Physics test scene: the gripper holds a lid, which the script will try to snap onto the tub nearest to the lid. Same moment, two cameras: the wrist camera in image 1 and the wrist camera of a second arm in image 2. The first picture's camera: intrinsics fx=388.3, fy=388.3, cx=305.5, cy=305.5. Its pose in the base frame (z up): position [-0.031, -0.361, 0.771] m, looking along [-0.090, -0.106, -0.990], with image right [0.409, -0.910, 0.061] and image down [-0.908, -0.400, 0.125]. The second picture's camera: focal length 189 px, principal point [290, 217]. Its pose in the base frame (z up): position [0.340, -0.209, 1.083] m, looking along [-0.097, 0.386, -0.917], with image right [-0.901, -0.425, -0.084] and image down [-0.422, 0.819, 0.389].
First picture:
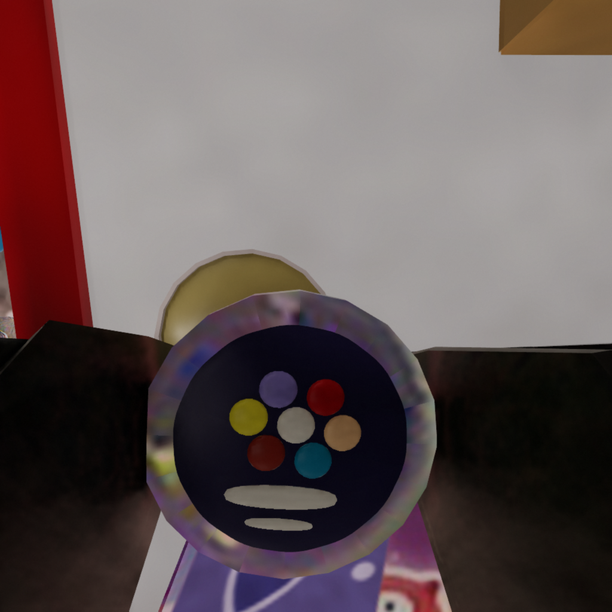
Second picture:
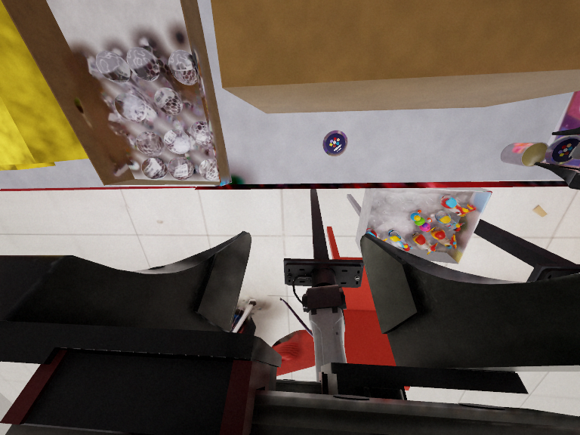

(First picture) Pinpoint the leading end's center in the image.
[291, 427]
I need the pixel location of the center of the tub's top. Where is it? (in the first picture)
[247, 341]
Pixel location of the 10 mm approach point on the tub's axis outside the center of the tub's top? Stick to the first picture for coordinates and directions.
[243, 351]
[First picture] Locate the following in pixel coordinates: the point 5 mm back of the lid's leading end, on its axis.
[292, 440]
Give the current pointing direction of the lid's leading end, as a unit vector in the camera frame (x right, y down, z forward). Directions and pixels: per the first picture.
[-0.06, -0.09, 0.99]
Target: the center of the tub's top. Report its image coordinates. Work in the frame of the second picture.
[535, 154]
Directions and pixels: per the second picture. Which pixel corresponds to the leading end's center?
[562, 150]
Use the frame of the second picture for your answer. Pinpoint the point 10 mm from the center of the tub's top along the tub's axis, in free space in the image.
[541, 155]
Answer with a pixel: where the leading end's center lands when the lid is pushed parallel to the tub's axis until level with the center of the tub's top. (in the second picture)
[543, 149]
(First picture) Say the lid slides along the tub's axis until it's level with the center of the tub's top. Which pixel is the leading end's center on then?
[288, 377]
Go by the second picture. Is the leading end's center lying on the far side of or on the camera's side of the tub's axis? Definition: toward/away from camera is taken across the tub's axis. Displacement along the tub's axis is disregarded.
Far side
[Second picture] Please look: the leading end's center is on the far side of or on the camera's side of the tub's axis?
Far side
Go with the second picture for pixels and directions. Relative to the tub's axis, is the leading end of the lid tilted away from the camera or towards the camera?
Away
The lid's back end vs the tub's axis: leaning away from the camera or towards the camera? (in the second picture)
Towards
